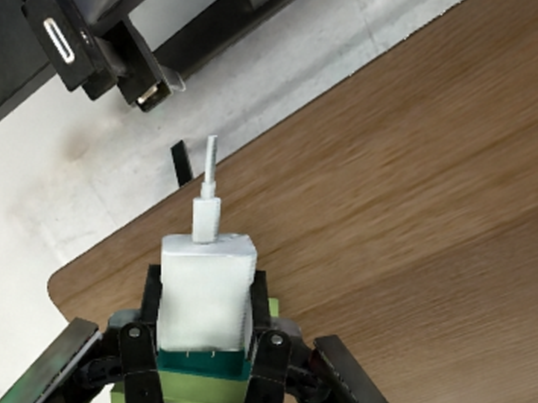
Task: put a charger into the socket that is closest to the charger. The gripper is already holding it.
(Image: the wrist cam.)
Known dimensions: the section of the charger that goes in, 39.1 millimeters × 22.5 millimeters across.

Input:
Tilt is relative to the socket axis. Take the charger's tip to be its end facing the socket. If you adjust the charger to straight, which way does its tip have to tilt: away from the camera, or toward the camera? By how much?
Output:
Toward the camera, 5 degrees

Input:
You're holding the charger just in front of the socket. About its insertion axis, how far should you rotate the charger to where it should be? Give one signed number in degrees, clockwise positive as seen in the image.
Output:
+16°

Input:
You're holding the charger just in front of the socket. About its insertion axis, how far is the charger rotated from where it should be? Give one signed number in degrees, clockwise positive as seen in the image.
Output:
-16°

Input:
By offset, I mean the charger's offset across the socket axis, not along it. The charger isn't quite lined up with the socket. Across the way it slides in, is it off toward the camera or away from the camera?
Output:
away

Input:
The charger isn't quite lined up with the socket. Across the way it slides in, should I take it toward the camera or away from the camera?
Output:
toward

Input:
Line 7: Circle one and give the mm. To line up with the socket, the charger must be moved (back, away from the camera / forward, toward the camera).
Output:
Forward, toward the camera, 2 mm

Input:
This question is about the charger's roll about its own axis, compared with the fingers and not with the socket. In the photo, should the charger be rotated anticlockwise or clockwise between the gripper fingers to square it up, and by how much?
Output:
It should be rotated 8° clockwise between the fingers.
